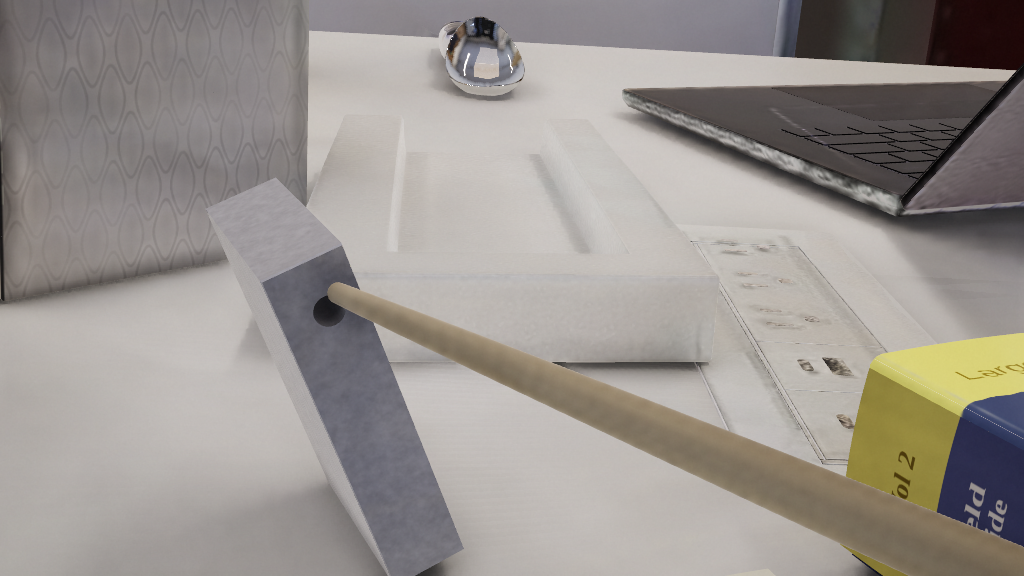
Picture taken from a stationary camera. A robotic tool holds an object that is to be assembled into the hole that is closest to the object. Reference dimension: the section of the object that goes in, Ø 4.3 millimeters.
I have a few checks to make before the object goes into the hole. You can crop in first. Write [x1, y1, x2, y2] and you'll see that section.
[230, 220, 390, 380]
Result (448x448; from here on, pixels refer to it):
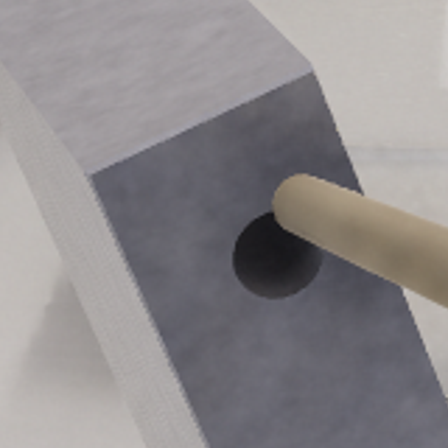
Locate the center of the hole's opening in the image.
(278, 254)
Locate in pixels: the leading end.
(299, 203)
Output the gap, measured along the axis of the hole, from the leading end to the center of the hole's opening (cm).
0.30
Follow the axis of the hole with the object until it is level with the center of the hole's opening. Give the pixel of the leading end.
(285, 187)
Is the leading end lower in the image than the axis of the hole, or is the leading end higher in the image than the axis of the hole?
higher
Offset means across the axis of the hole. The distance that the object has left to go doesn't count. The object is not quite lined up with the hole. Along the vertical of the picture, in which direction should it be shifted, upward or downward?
Downward
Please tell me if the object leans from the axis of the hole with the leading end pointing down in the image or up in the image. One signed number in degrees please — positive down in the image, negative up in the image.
+10
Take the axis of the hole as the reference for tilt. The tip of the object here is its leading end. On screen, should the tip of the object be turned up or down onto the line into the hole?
up
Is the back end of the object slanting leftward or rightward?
It slants rightward.
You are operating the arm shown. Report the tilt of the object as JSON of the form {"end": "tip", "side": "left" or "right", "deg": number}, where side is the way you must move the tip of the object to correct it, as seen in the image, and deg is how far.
{"end": "tip", "side": "right", "deg": 3}
